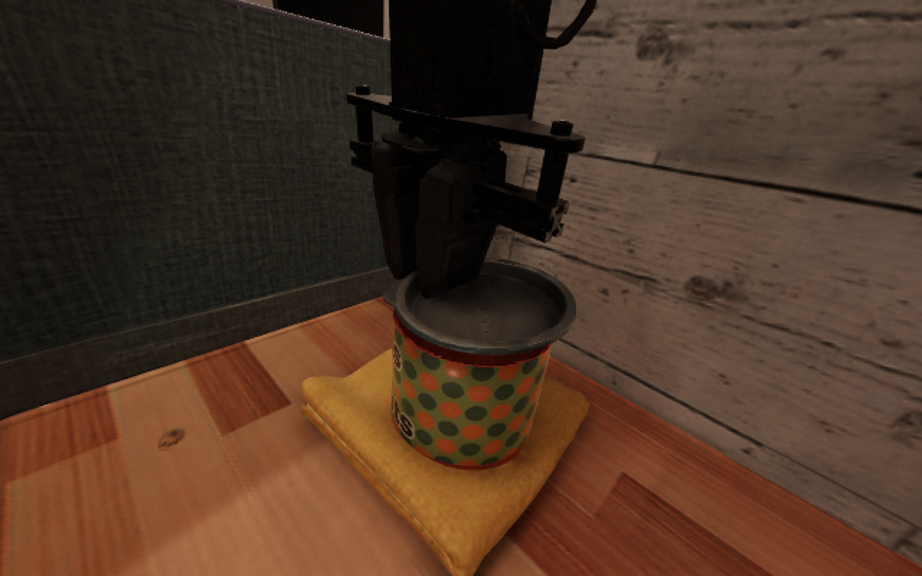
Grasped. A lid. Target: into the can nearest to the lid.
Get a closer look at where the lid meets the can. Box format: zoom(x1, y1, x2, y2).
zoom(320, 160, 640, 480)
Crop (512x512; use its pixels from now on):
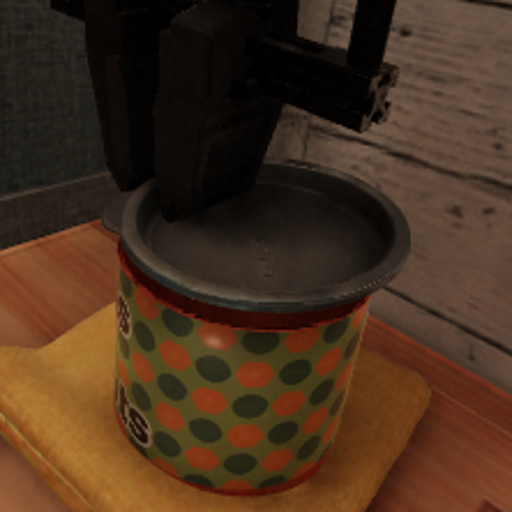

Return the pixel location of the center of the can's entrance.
(247, 247)

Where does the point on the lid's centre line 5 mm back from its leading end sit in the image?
(263, 220)

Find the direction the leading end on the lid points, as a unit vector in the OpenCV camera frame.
[-0.03, 0.88, 0.48]

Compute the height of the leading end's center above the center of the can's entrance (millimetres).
6 mm

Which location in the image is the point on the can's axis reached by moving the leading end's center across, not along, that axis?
(250, 227)

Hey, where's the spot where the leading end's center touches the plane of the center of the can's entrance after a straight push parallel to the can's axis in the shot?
(259, 258)

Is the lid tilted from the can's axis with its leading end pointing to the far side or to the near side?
Far side

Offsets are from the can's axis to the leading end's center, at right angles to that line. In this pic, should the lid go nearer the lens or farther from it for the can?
Farther

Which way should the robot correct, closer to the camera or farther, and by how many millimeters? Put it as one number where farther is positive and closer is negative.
+4 mm

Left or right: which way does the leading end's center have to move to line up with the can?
Left

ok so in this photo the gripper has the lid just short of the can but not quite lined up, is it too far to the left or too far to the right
too far to the right

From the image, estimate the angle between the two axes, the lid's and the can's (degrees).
5.0 deg
